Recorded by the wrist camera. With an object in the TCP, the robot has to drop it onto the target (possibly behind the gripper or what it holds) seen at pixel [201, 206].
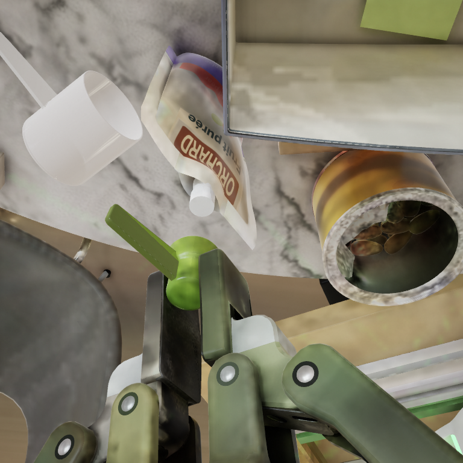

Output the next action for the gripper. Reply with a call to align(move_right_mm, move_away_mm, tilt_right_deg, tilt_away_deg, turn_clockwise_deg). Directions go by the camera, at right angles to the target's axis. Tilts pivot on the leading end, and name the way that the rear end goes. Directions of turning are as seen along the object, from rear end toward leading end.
align(0.5, 3.9, 1, 5, 0)
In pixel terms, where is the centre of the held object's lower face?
(194, 254)
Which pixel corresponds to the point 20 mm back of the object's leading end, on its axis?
(188, 294)
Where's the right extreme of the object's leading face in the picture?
(220, 257)
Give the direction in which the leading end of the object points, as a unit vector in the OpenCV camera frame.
[0.02, -0.54, 0.84]
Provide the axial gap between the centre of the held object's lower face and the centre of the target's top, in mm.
33.8 mm
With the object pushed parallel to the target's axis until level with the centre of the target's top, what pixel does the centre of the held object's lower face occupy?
(201, 198)
